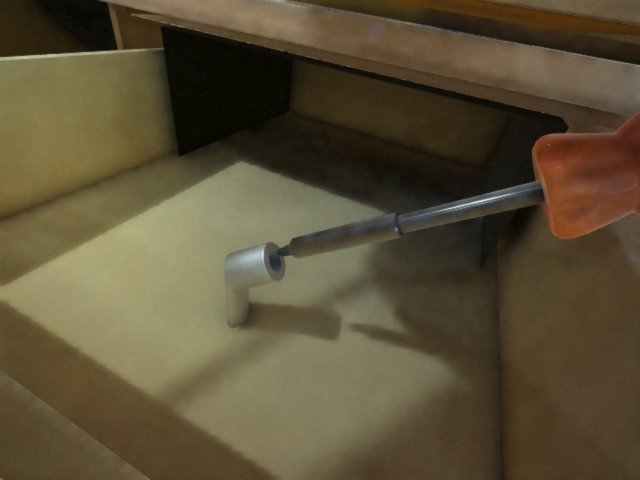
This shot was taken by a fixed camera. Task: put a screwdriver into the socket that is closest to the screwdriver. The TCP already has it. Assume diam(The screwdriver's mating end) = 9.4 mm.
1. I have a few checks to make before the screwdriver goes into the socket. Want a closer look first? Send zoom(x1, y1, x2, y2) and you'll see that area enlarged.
zoom(230, 220, 340, 330)
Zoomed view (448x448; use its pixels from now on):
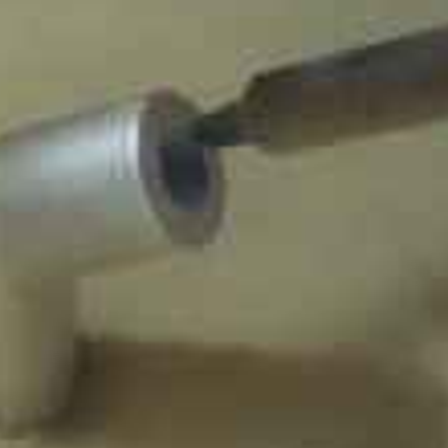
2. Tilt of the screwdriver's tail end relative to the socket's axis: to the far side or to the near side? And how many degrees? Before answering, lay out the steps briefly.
If it were straight, the screwdriver would be seen about 60° from end-on
It's seen about 50° from end-on
Its tail end leans 60 - 50 = 10° to the near side, so its leading end points to the far side
Answer: near side, 10 degrees
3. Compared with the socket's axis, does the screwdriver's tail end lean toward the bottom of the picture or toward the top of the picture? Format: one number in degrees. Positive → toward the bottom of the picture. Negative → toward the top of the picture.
2
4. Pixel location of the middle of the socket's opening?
(183, 168)
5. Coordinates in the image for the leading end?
(190, 133)
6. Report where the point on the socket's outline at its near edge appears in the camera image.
(160, 174)
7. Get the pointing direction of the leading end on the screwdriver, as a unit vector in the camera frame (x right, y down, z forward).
[-0.83, 0.20, 0.52]
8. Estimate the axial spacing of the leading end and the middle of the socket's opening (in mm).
2.1 mm
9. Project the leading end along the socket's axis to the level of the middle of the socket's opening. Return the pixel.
(174, 137)
